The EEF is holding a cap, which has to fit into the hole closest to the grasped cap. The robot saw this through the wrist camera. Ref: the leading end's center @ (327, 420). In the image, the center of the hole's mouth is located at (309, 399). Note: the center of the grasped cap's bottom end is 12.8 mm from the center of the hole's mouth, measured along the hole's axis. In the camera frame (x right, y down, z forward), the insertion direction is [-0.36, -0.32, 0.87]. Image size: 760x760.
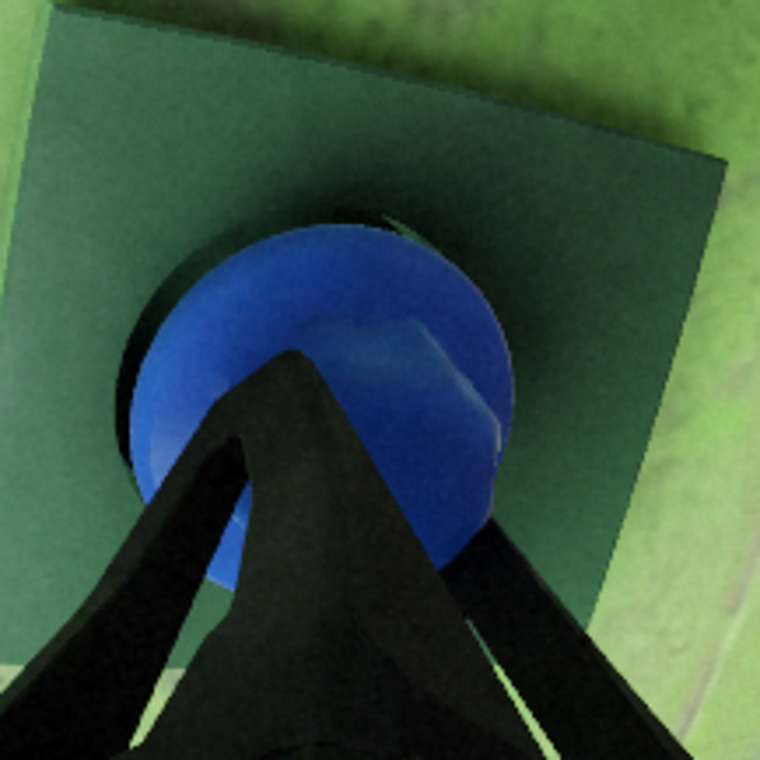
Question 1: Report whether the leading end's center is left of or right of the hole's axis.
left
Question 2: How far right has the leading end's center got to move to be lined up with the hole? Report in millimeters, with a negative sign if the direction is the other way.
+1.7
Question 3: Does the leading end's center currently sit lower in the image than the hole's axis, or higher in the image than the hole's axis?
higher
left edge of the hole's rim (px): (115, 426)
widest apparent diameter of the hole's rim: 390 px
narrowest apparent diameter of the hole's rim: 344 px
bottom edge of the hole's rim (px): (313, 569)
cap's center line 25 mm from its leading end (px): (393, 492)
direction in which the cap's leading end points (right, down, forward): [-0.35, -0.31, 0.88]
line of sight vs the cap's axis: 28°
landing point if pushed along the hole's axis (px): (299, 389)
